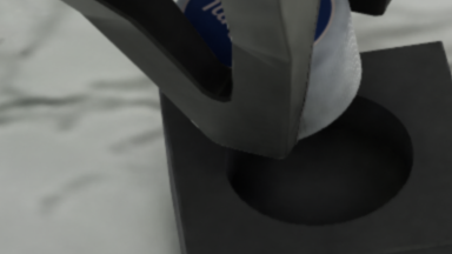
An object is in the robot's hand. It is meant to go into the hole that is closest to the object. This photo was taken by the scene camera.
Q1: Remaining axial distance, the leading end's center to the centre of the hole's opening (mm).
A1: 14.1 mm

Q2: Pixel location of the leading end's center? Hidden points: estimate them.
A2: [270, 79]

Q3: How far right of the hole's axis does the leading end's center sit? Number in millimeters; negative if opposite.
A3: -7.2

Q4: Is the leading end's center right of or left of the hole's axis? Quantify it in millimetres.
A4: 7.2 mm left

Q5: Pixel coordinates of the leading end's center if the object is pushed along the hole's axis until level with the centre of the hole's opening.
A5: [274, 139]

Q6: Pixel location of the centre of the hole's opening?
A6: [318, 156]

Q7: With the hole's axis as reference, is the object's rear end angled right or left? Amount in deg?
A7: 5° left

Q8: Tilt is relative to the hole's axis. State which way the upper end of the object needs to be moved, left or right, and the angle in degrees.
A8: Right, 5 degrees

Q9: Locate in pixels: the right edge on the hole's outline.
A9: [413, 149]

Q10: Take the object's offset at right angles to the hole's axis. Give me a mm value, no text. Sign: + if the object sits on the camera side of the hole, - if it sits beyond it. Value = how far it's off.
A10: -4.8

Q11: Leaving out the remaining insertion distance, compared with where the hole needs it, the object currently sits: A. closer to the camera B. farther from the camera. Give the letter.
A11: B

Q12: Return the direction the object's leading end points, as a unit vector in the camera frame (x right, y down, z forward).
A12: [0.20, 0.66, 0.73]

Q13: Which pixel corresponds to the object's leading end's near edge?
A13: [274, 146]

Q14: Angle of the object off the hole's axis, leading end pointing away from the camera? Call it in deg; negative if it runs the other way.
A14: 1

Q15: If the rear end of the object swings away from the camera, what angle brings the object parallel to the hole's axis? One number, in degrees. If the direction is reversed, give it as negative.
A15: 1

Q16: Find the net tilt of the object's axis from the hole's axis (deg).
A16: 5
